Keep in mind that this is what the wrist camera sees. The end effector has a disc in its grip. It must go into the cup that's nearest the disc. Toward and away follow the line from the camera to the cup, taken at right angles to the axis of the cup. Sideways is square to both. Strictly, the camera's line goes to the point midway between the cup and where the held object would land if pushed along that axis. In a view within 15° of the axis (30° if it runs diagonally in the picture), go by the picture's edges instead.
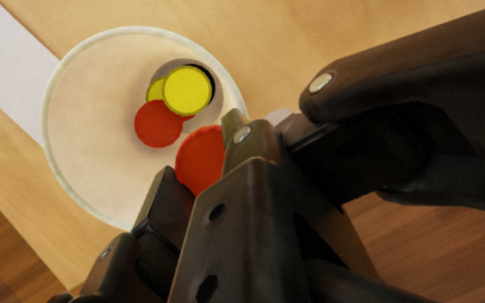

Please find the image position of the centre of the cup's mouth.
(139,137)

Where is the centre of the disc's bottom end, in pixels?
(216,162)

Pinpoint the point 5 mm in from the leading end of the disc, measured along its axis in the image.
(216,167)

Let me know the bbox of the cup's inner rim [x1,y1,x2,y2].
[45, 33, 243, 229]

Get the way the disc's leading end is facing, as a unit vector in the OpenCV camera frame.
[0.04, -0.17, 0.99]

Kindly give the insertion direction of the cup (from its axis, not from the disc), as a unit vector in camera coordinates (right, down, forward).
[0.12, -0.19, 0.98]

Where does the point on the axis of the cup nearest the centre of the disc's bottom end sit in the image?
(138,139)

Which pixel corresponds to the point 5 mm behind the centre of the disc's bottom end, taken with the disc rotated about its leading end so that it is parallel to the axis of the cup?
(215,167)

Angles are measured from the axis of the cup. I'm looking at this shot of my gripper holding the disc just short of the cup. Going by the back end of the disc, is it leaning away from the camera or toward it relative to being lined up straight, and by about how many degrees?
Toward the camera, 3°

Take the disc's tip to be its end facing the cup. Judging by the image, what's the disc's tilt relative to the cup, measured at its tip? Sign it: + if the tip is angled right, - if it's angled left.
-3°

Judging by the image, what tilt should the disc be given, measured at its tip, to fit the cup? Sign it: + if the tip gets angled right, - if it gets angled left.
3°

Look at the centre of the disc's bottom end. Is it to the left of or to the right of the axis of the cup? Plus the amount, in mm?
31 mm right

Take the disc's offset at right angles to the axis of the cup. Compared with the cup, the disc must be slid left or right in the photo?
Left
